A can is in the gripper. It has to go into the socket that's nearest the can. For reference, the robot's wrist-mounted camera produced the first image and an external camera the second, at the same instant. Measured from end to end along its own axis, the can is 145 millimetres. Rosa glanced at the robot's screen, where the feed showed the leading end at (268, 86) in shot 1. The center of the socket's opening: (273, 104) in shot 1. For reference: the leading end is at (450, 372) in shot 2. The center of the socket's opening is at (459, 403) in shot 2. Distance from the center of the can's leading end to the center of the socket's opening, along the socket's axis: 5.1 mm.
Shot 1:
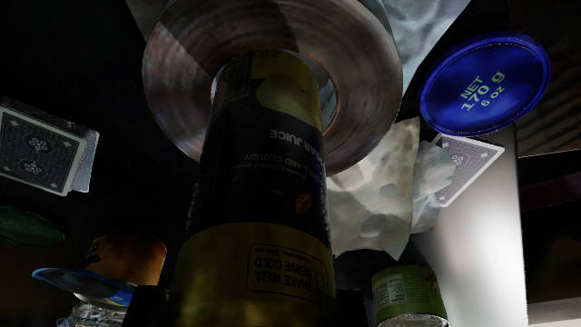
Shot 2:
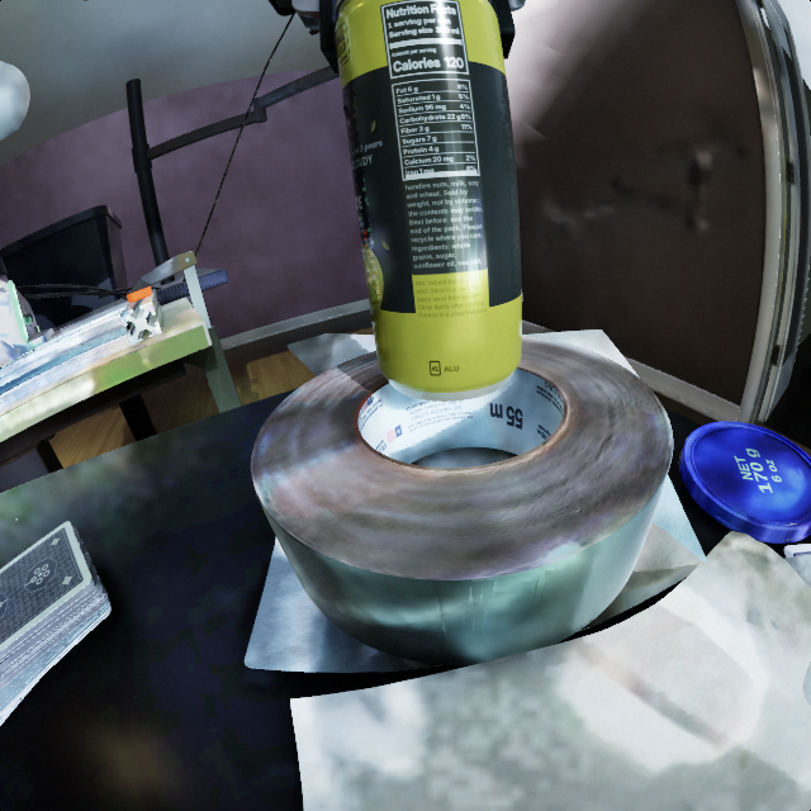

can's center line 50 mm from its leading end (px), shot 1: (264, 149)
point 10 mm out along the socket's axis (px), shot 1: (272, 114)
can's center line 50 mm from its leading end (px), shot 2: (441, 246)
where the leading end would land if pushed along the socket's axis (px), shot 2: (451, 384)
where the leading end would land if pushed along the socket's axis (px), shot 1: (269, 80)
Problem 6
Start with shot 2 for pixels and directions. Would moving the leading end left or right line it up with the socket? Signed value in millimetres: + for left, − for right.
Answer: -2.5
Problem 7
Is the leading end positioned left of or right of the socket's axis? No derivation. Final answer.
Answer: left
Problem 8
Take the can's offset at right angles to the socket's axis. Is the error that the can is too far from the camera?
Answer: Yes
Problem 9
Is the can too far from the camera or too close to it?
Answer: Too far from the camera, by 16.7 mm.
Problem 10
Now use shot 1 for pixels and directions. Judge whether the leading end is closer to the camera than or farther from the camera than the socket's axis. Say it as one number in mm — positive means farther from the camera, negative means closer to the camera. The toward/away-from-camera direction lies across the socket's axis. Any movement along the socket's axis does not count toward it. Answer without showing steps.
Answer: -16.4
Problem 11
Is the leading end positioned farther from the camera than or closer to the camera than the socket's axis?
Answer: closer
